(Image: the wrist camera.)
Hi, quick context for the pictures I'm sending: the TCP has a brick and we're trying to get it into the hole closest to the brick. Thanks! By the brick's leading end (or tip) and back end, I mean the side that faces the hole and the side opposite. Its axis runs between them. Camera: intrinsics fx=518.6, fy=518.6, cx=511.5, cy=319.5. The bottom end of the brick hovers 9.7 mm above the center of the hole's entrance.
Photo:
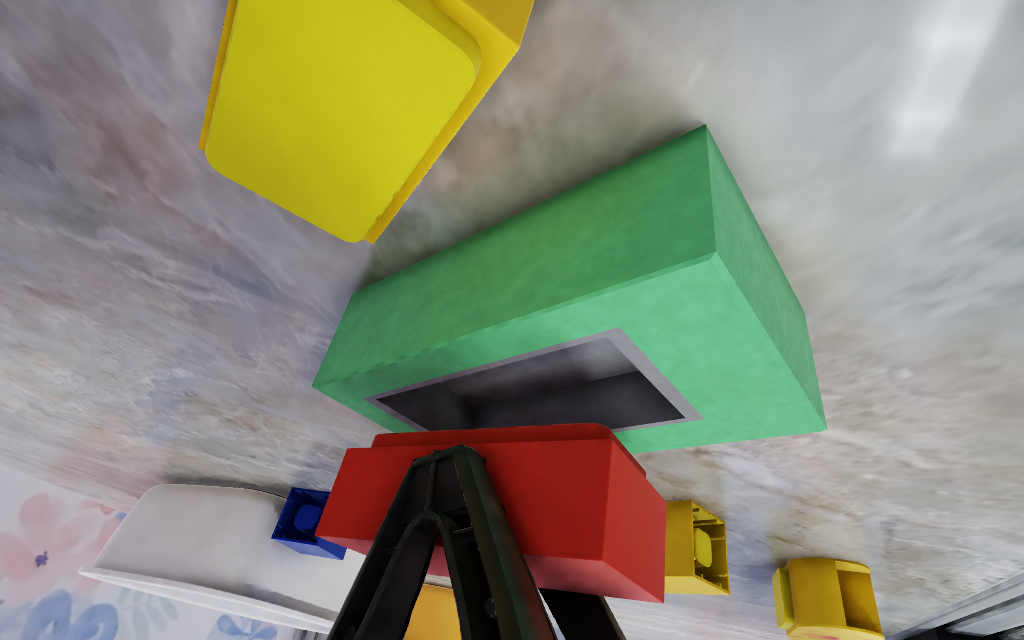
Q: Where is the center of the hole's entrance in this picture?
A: (518, 407)
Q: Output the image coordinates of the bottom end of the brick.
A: (503, 453)
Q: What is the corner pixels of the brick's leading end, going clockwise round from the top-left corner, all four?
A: (369, 433), (604, 420), (650, 475), (435, 475)
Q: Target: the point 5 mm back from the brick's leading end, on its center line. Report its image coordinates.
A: (498, 475)
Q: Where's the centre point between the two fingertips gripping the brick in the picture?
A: (488, 496)
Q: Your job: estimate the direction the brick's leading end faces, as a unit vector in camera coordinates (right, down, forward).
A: [0.18, -0.81, 0.56]
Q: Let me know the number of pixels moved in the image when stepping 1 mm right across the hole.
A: 4.4
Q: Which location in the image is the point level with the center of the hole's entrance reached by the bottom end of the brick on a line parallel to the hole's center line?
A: (510, 414)
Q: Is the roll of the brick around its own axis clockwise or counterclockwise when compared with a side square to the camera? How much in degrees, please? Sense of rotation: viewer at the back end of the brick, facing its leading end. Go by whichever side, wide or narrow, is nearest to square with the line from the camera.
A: counterclockwise, 34°
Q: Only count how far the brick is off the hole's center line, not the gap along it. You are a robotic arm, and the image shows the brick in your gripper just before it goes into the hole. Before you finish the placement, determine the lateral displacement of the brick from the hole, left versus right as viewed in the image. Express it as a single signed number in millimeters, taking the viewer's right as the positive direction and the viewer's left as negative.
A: -1.6 mm
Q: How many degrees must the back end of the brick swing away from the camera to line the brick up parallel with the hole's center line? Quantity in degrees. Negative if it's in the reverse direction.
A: -1
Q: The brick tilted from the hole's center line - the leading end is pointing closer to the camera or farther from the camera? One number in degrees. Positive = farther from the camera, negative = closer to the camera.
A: -1
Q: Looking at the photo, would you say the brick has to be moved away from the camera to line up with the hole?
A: No
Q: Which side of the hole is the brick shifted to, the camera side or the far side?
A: The far side, 4.2 mm.
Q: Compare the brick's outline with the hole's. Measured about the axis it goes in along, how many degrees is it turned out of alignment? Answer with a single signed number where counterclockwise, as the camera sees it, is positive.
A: -9 degrees
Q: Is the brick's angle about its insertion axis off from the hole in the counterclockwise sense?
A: No.
